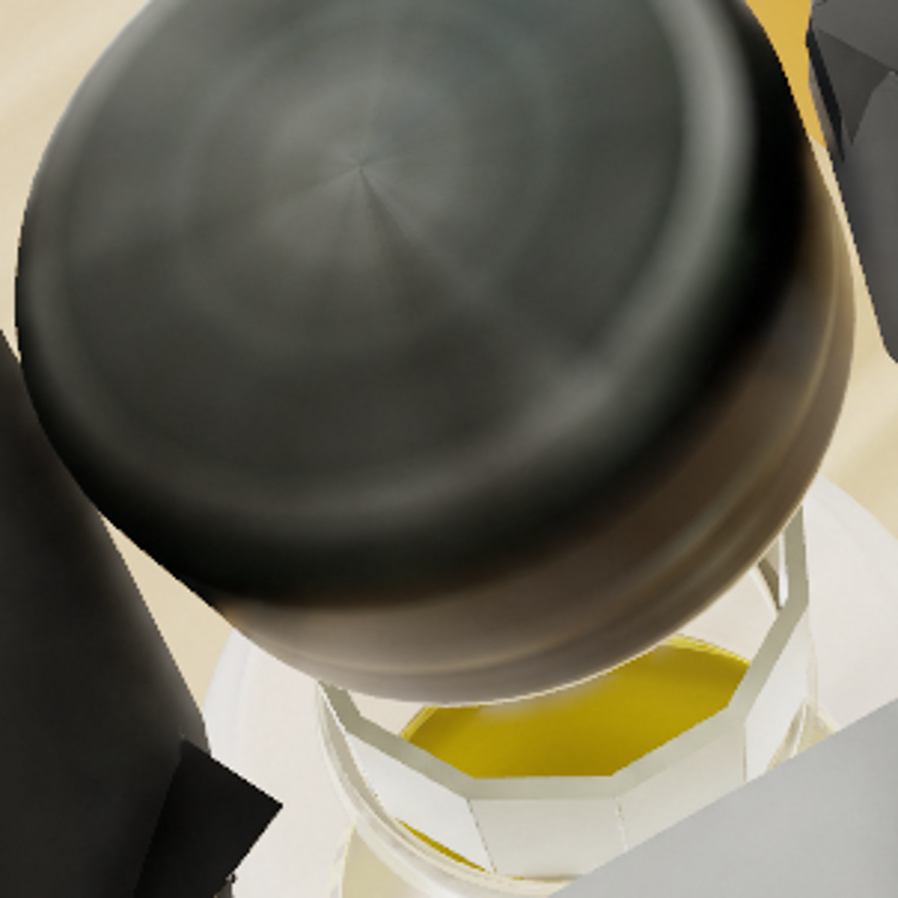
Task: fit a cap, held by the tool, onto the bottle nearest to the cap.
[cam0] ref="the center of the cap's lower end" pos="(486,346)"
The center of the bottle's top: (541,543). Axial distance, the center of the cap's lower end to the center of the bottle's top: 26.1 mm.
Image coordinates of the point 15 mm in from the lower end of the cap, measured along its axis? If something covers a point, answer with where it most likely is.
(393,214)

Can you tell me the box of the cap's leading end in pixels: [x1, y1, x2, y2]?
[151, 39, 857, 708]

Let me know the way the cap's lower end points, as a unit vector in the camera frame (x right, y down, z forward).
[0.33, 0.49, 0.81]

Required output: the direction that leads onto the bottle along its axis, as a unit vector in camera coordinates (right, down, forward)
[0.14, 0.56, 0.82]

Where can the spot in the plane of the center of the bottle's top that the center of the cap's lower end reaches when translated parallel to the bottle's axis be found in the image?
(533,546)

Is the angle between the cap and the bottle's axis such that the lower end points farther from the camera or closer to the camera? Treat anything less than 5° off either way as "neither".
neither

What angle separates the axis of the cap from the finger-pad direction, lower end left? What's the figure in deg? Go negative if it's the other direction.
-1

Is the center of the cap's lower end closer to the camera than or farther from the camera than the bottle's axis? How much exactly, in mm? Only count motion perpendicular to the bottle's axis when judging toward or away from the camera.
Closer, 0.1 mm

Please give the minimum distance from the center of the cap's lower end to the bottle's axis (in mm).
0.6 mm
